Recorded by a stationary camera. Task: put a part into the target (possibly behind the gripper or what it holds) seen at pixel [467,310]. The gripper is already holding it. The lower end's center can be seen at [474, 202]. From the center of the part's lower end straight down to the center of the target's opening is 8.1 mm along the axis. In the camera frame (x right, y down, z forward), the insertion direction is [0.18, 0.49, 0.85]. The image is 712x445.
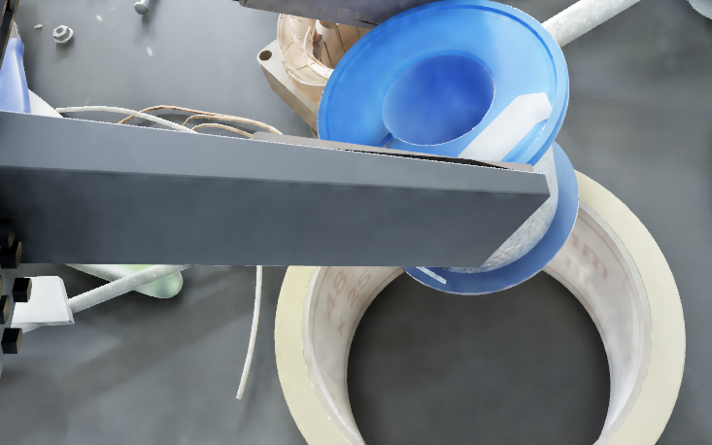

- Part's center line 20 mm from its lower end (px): [459, 160]
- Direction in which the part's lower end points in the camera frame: [0.32, 0.46, 0.83]
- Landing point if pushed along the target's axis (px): [475, 217]
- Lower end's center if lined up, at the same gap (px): [466, 298]
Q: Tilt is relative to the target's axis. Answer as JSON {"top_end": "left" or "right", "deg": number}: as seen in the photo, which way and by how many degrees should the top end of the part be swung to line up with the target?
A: {"top_end": "right", "deg": 8}
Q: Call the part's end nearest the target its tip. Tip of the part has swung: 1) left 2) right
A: 2
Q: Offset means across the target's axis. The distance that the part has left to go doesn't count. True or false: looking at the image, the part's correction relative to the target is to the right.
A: False
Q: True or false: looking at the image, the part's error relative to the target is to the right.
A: True
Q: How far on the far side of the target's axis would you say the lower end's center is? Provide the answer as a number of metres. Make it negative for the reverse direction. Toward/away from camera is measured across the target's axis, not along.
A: 0.0255
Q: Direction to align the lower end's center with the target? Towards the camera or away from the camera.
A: Towards
